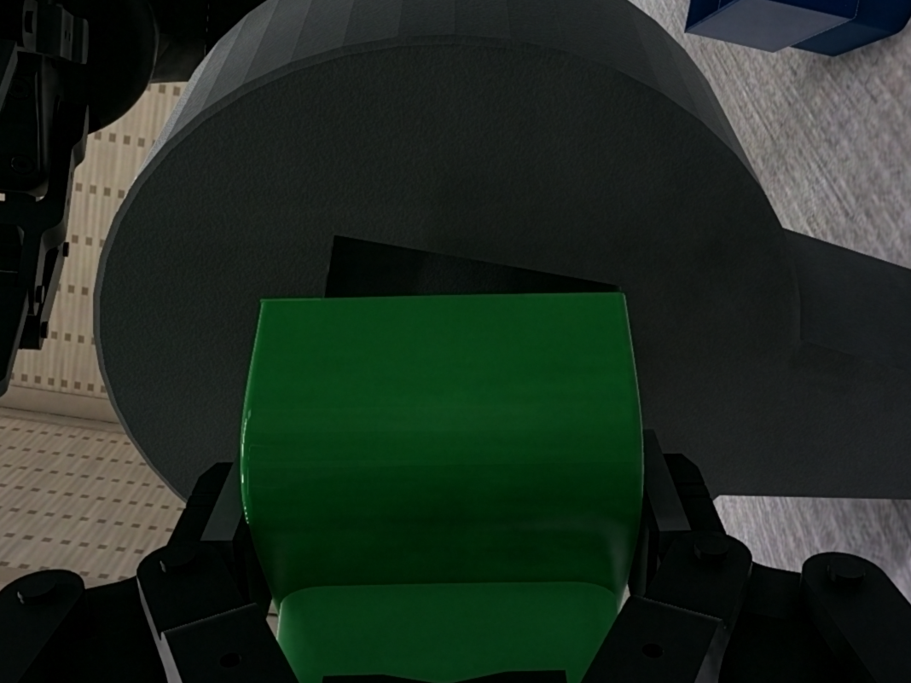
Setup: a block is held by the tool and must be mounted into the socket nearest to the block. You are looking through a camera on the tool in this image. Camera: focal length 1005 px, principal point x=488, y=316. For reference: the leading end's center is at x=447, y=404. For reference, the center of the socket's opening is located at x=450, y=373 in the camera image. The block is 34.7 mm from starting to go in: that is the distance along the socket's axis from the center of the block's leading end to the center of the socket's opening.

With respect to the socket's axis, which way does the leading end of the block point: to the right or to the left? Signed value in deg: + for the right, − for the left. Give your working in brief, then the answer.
Leading end at x=447, y=404
50 mm back along its center line: x=446, y=652
If it were straight, that would be at x=445, y=615
The difference has a component of 1.9 px to the right
At about 6.29 px/mm, that's 1.9 / 6.29 = 0.3 mm
Its tail end leans asin(0.3 / 50) = 0° that way
Answer: 0
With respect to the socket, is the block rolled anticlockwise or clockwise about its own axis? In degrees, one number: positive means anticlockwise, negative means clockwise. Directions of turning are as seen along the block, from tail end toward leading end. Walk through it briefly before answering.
Across its leading end, its midline runs from x=285, y=407 to x=609, y=401
Matched to the socket, that would run from x=284, y=384 to x=602, y=423
So it's rolled about 13° anticlockwise
Answer: 13
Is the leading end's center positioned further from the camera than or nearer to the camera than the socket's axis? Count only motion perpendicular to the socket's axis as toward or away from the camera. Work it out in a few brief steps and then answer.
Leading end at x=447, y=404, socket at x=450, y=373
Gap along the axis ≈ 34.7 mm
Pushed straight in, it lands at x=449, y=302
Its miss has a component of 71.0 px nearer to the camera
Scale that way ≈ 3.47 px/mm
Offset = 71.0 / 3.47 = 20.5 mm
Answer: nearer
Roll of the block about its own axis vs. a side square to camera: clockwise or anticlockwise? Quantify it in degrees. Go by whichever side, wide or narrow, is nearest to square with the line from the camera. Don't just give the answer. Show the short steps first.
Across its leading end, its midline runs from x=285, y=407 to x=609, y=401
Square to the camera, that would run from x=284, y=403 to x=608, y=404
So it's rolled about 2° anticlockwise
Answer: anticlockwise, 2°
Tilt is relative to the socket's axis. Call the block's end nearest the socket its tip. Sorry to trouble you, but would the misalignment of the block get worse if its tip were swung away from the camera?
No
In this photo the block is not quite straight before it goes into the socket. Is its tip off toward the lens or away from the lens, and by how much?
Toward the lens, 13°
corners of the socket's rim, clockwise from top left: x=332, y=233, x=622, y=286, x=547, y=488, x=296, y=451
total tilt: 13°
